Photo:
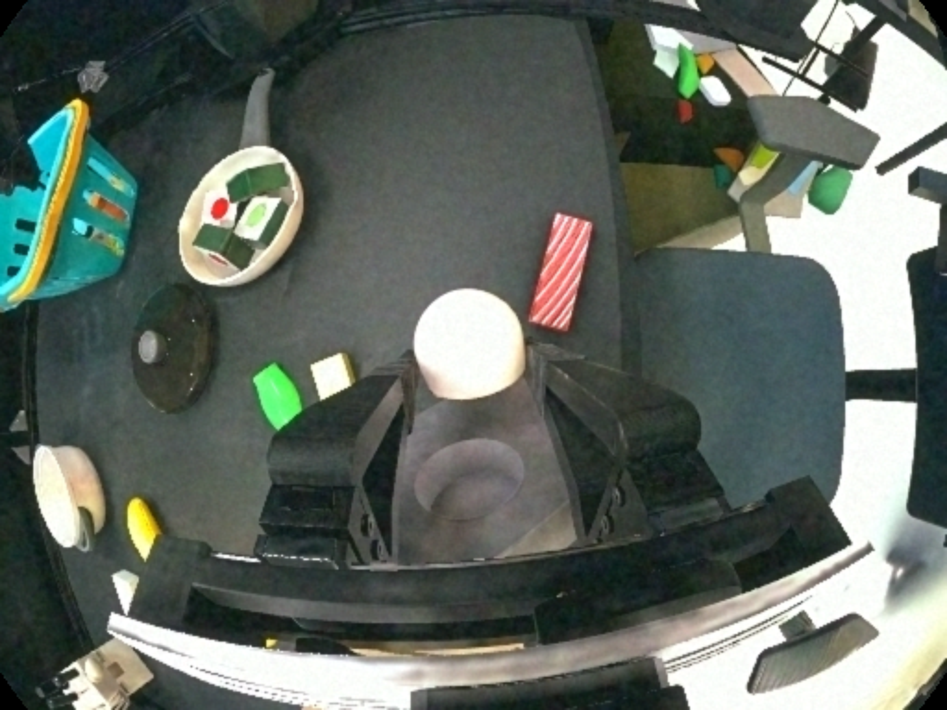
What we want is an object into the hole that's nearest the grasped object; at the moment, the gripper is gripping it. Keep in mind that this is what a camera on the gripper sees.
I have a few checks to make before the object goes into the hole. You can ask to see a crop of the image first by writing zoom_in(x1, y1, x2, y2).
zoom_in(220, 260, 560, 600)
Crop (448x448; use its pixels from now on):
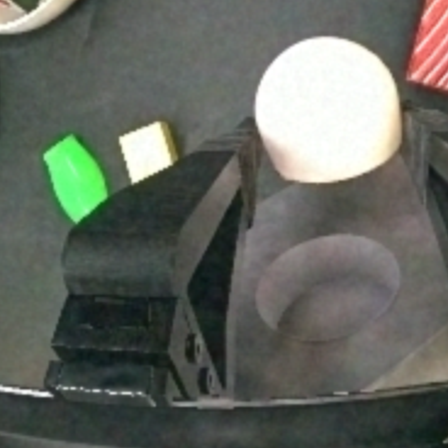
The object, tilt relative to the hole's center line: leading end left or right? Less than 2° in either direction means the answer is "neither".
neither
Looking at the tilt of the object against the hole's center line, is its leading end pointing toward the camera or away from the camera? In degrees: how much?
Toward, 1°
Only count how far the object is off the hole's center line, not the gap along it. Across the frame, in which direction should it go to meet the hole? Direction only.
left
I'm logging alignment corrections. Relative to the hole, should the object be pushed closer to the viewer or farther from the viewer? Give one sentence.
It should be pushed closer to the viewer.
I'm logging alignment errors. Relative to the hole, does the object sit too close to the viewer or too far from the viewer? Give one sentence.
It sits too far from the viewer.
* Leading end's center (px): (337, 149)
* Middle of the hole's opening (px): (326, 282)
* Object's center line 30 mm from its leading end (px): (313, 48)
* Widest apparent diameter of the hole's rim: 147 px
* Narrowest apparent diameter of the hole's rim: 101 px
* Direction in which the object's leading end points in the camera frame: [0.21, 0.88, 0.43]
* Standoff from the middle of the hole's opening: 28.5 mm
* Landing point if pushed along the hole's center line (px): (356, 227)
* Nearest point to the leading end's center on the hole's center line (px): (301, 201)
